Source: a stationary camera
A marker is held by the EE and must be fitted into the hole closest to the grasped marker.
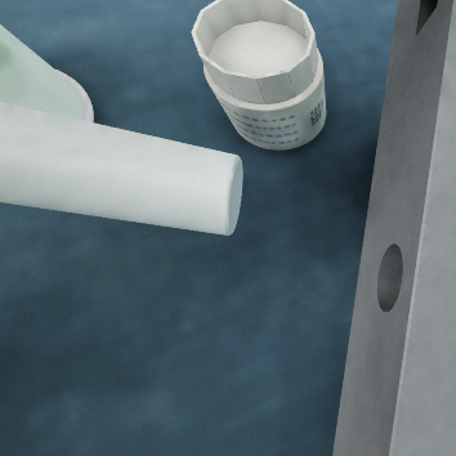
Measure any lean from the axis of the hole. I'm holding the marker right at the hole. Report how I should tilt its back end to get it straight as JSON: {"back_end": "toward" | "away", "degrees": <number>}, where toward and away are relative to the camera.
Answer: {"back_end": "toward", "degrees": 2.5}
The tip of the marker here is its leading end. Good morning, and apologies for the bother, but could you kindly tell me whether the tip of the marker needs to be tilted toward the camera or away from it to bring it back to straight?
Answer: Away
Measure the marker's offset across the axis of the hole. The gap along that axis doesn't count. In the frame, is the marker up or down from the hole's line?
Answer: It's up from the line in the frame.
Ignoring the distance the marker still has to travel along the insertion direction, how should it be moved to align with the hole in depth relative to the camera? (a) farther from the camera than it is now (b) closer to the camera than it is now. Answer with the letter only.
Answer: a
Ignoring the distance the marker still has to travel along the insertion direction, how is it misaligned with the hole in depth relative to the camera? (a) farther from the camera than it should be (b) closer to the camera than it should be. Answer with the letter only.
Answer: b
